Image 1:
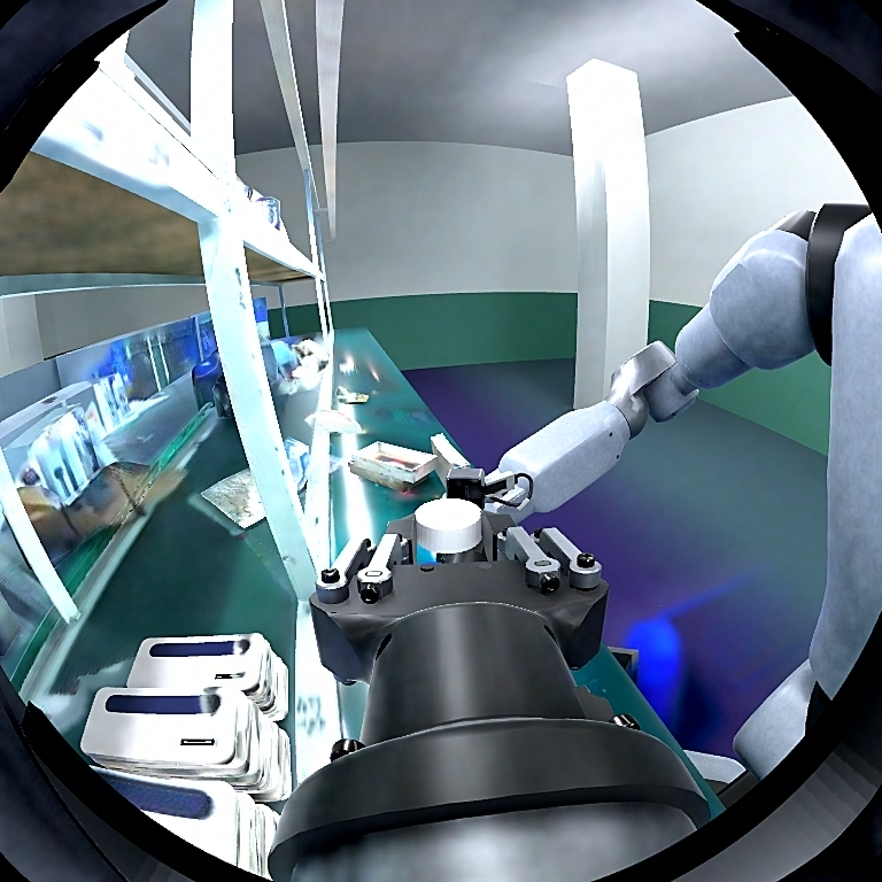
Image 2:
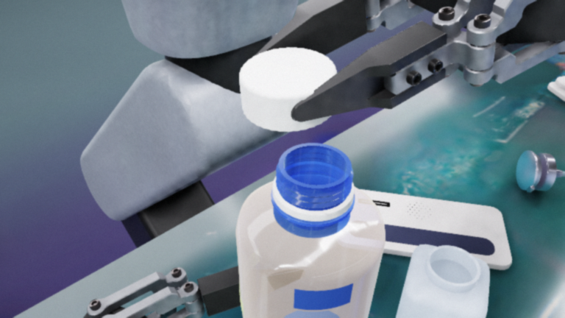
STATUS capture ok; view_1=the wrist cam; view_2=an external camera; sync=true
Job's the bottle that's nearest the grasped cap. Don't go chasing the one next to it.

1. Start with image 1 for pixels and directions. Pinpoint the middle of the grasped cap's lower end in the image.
(448, 536)
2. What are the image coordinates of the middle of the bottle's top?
(430, 577)
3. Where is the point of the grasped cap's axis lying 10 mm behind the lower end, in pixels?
(448, 520)
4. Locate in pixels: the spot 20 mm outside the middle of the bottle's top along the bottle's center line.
(428, 550)
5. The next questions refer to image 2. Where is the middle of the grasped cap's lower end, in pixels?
(289, 103)
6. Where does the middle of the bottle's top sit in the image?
(315, 164)
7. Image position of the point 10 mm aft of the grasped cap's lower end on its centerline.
(288, 81)
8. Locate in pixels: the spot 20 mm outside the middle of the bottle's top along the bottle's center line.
(318, 123)
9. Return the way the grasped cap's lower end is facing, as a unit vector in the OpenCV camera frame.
[0.05, 0.76, 0.64]
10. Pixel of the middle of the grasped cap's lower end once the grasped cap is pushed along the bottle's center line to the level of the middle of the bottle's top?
(287, 153)
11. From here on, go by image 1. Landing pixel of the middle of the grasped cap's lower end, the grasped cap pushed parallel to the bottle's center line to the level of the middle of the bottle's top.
(450, 569)
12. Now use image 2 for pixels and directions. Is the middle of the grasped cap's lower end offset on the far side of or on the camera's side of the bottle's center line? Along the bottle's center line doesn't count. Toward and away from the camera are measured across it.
Far side
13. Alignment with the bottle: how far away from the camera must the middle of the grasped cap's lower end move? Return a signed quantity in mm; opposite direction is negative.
-6.3
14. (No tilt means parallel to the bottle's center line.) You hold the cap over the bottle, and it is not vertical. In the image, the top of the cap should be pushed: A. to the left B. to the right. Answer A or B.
B
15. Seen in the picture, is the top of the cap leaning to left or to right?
left
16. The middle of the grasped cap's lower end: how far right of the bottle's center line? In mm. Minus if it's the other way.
-11.8
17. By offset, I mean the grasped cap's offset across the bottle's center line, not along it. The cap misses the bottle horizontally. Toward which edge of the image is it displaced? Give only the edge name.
left
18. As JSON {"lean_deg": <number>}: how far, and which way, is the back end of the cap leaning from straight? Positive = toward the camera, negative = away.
{"lean_deg": 2.4}
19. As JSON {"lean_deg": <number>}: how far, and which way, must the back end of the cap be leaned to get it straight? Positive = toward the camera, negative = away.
{"lean_deg": -2.4}
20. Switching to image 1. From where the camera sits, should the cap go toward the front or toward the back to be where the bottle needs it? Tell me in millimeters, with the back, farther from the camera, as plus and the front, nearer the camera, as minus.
-6.1 mm
